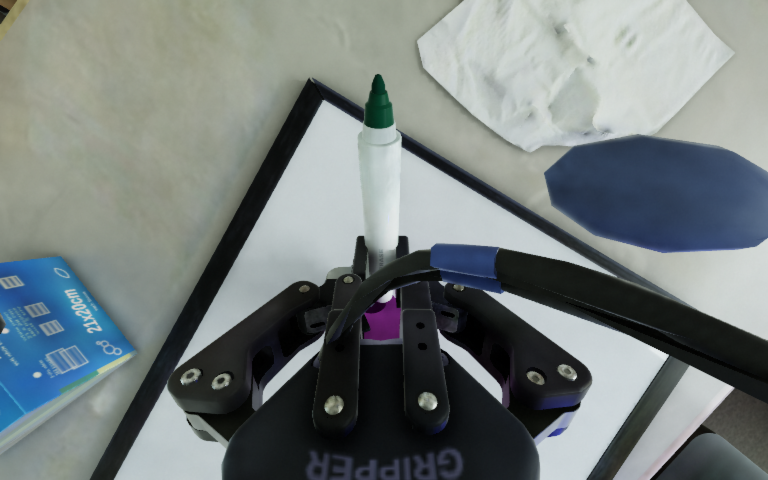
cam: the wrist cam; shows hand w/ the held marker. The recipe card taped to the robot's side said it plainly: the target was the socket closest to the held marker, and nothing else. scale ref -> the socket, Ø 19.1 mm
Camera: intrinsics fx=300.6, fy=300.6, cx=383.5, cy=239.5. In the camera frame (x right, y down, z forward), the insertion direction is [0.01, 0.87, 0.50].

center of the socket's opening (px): (371, 303)
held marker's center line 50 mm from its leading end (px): (381, 243)

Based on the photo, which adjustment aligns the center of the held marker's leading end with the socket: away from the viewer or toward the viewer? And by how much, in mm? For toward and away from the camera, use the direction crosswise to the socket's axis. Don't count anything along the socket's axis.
toward, 4 mm

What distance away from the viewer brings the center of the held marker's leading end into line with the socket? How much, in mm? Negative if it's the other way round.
-4

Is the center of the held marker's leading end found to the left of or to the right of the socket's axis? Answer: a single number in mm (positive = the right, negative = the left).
7

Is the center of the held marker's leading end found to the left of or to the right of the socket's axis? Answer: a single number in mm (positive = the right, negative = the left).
7

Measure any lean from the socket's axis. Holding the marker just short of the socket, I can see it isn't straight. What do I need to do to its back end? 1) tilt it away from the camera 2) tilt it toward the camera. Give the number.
1

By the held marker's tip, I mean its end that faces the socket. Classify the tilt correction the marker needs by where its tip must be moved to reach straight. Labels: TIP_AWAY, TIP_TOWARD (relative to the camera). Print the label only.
TIP_TOWARD
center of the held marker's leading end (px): (382, 294)
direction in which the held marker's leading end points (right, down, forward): [0.01, 0.69, 0.72]
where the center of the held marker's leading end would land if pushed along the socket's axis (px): (382, 298)
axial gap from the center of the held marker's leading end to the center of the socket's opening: 3 mm
